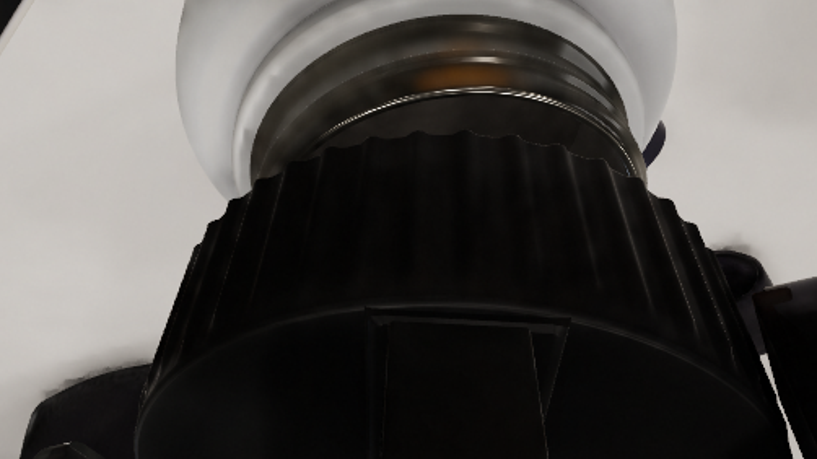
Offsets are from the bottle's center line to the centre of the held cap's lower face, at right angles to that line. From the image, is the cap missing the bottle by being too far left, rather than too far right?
Yes
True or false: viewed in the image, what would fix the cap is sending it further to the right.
True
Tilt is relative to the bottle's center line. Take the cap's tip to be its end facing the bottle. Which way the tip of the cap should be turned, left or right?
It should be turned to the left.
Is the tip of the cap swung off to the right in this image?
Yes.
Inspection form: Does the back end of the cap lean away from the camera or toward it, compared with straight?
The back end leans 3.7° toward the camera.
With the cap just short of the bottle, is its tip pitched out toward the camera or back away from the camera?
Back away from the camera
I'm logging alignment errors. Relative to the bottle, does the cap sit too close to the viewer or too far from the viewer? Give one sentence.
It sits too close to the viewer.
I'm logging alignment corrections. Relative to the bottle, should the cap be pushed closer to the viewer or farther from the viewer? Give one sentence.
It should be pushed farther from the viewer.
